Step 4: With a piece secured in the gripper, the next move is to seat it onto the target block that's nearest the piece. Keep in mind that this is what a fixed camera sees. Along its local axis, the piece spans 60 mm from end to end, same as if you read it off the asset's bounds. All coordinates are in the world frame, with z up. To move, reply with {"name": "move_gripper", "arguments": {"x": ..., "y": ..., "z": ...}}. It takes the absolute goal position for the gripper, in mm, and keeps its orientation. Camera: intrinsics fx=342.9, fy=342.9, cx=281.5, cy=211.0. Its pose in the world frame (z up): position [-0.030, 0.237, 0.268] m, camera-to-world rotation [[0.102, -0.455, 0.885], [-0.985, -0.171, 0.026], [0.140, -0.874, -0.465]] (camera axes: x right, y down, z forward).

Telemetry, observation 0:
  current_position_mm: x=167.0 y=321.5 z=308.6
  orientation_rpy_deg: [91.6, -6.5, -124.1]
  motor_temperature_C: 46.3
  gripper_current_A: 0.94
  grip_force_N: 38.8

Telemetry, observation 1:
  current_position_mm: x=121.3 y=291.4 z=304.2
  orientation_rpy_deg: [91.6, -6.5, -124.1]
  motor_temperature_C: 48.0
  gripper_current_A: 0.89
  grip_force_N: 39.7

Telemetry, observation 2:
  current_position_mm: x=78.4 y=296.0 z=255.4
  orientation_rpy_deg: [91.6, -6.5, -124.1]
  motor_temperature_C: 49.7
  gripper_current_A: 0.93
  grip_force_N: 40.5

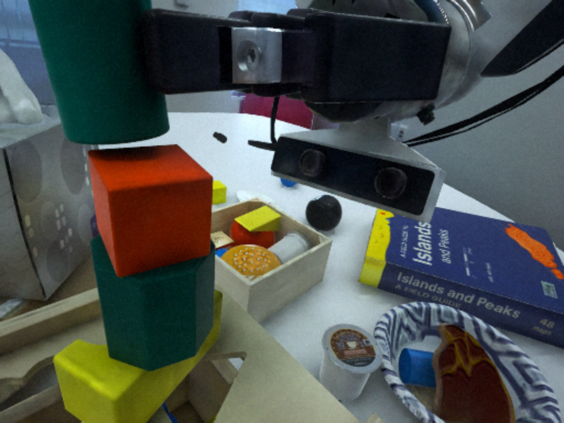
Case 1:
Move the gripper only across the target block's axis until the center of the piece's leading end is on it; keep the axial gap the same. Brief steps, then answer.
Now at x=78.4 y=296.0 z=255.4
Move by x=-10.1 y=-13.8 z=0.0
x: 78.4 - 10.1 = 68.3
y: 296.0 - 13.8 = 282.2
z: 255.4 + 0.0 = 255.4
So: {"name": "move_gripper", "arguments": {"x": 68.3, "y": 282.2, "z": 255.4}}

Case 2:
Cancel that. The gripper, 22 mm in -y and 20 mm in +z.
{"name": "move_gripper", "arguments": {"x": 78.4, "y": 274.0, "z": 275.4}}
